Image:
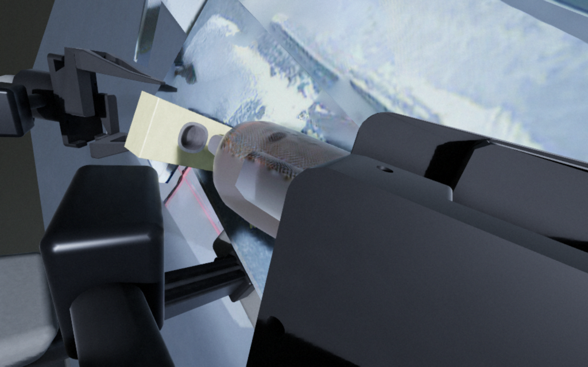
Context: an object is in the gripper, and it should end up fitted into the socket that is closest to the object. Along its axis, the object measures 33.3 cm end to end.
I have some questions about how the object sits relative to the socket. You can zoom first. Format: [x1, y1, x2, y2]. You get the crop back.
[150, 110, 270, 230]
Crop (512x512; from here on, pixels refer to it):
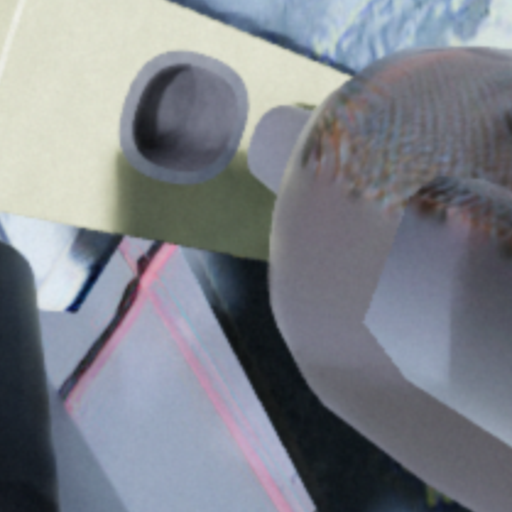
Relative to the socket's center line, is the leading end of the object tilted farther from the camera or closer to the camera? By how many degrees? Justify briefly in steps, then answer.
If it were straight, the object would be seen about 38° from end-on
It's seen about 39° from end-on
Its tail end leans 39 - 38 = 1° farther from the camera, so its leading end points closer to the camera
Answer: Closer, 1°
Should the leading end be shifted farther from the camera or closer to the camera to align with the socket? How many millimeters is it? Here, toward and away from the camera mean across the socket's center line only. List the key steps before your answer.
Leading end at (285, 146), socket at (187, 119)
Gap along the axis ≈ 16.0 mm
Pushed straight in, it lands at (238, 123)
Its miss has a component of 47.6 px farther from the camera
Scale that way ≈ 4.49 px/mm
Offset = 47.6 / 4.49 = 10.6 mm
Answer: Closer, 10.6 mm
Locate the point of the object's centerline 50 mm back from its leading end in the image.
(461, 236)
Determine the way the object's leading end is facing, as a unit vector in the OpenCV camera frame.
[-0.77, -0.39, 0.51]
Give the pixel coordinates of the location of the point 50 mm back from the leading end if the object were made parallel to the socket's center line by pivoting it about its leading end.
(459, 232)
